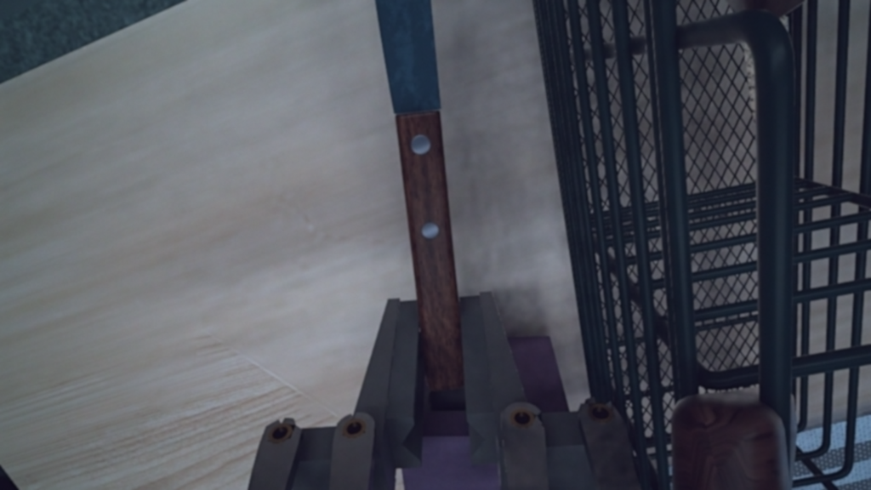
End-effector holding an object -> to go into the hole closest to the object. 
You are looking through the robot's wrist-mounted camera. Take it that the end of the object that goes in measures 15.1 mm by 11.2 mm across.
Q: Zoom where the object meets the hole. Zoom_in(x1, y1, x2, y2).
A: zoom_in(310, 200, 550, 440)
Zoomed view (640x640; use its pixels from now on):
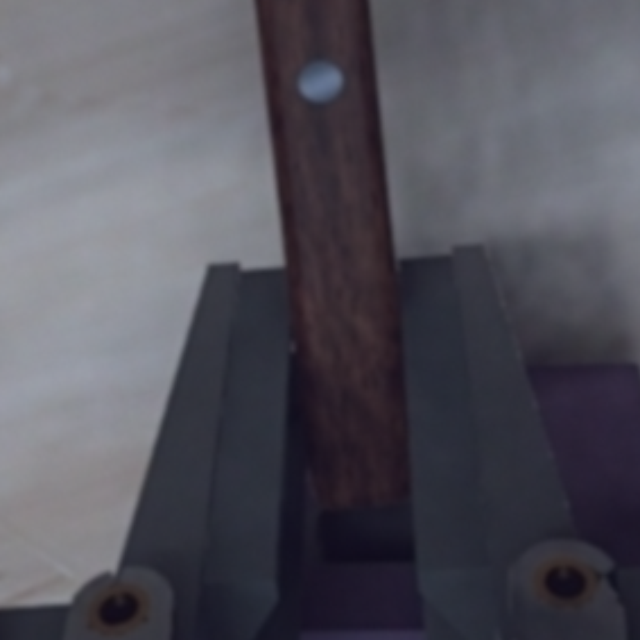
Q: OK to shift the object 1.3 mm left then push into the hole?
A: Not yet. That move goes the wrong way. Twist the object 7° clockwise, as seen from its rear end. Move the object 1.3 mm right. Then push it straight in.
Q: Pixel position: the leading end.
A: (365, 493)
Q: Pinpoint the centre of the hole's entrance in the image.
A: (378, 530)
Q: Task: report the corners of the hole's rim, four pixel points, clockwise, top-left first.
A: (320, 502), (442, 499), (441, 561), (309, 564)
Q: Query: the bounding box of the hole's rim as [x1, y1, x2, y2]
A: [309, 499, 442, 564]
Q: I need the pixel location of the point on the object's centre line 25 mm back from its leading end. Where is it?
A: (348, 336)
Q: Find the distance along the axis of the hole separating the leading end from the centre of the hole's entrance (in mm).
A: 6.0
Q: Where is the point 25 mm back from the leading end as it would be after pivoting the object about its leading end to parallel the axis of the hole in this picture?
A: (350, 333)
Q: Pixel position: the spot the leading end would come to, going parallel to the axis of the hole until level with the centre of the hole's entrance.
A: (369, 530)
